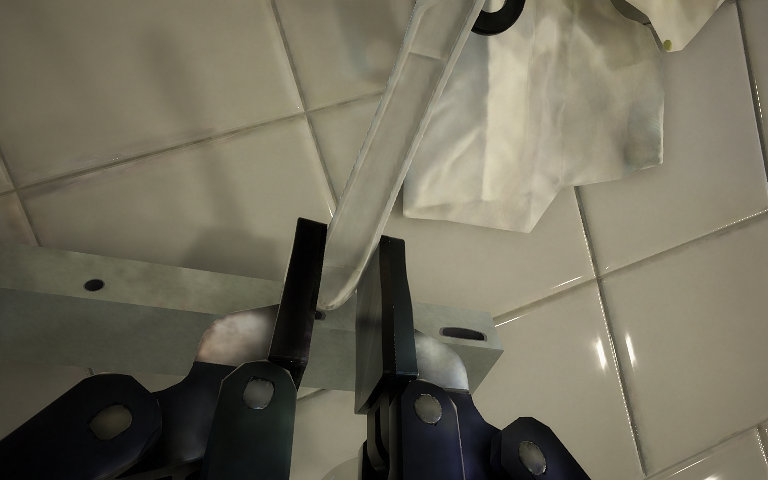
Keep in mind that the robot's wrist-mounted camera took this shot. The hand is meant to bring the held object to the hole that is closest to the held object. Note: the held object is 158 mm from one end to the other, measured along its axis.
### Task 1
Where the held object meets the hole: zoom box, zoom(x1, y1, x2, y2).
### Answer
zoom(240, 150, 440, 350)
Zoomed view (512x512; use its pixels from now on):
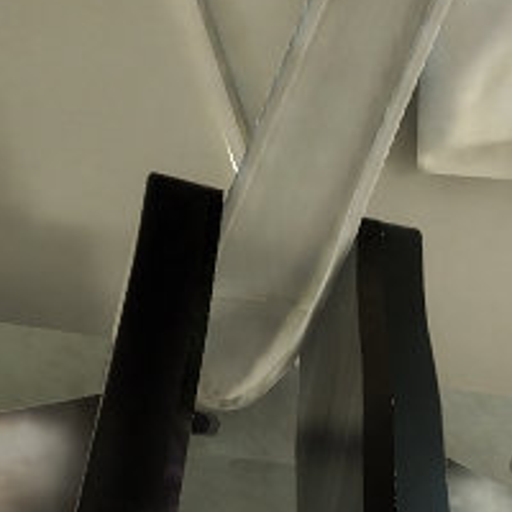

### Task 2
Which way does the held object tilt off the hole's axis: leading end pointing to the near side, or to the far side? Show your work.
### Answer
Leading end at (219, 403)
50 mm back along its center line: (333, 119)
If it were straight, that would be at (330, 30)
The difference has a component of 69.1 px to the near side
At about 5.66 px/mm, that's 69.1 / 5.66 = 12.2 mm
Its back end leans asin(12.2 / 50) = 14° that way, so its leading end points to the far side
Answer: far side

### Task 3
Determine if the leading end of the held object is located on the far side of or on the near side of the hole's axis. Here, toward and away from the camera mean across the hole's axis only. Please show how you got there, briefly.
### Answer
Leading end at (219, 403), hole at (145, 413)
Gap along the axis ≈ 2.7 mm
Pushed straight in, it lands at (214, 419)
Its miss has a component of 10.7 px to the far side
Scale that way ≈ 6.47 px/mm
Offset = 10.7 / 6.47 = 1.7 mm
Answer: far side

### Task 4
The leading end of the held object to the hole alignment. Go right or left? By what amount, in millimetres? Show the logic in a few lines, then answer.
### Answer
Leading end at (219, 403), hole at (145, 413)
Gap along the axis ≈ 2.7 mm
Pushed straight in, it lands at (214, 419)
Its miss has a component of 67.9 px right
Scale that way ≈ 8.63 px/mm
Offset = 67.9 / 8.63 = 7.9 mm
Answer: 7.9 mm left
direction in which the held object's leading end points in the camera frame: [-0.29, 0.59, 0.76]
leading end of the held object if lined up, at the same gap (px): (149, 397)
